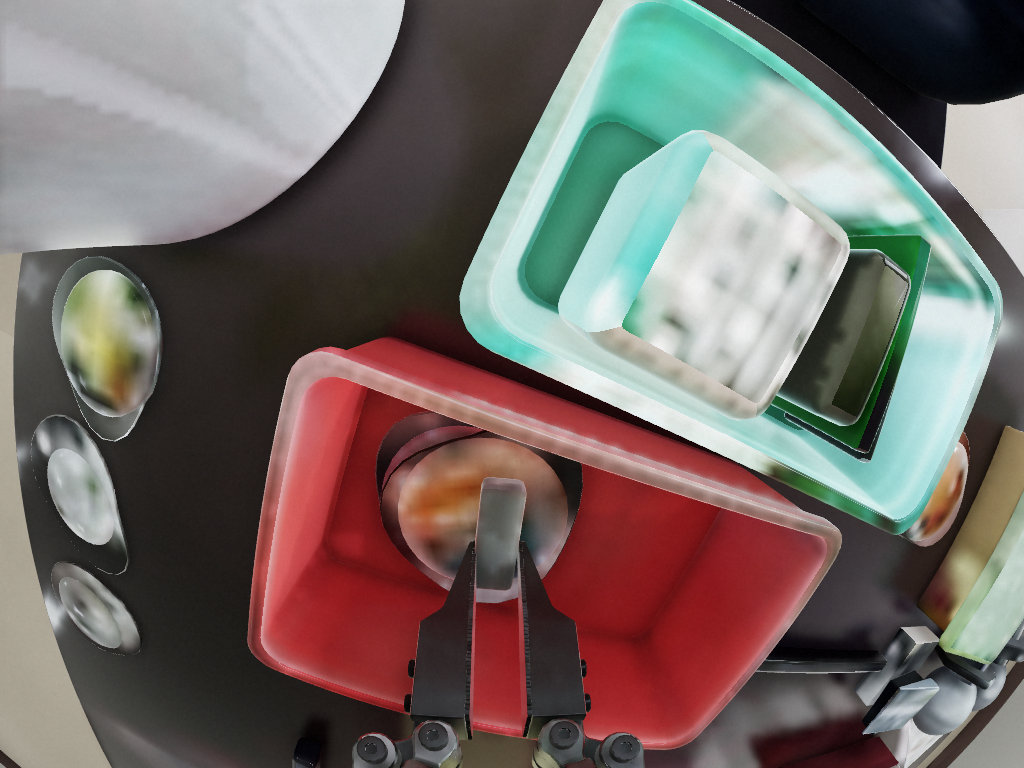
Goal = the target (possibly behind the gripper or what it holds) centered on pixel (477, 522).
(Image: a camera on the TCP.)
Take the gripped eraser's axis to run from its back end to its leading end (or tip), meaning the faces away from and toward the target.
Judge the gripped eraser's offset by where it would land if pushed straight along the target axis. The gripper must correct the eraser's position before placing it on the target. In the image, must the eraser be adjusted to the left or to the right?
To the left
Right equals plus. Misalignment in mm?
6 mm
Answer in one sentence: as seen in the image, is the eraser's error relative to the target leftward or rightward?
Its error is rightward.
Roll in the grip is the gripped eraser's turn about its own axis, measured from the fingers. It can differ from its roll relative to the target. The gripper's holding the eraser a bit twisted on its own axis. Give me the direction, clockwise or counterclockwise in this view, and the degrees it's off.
Clockwise, 6°
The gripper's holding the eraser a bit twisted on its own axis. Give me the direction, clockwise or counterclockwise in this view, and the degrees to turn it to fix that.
Counterclockwise, 6°
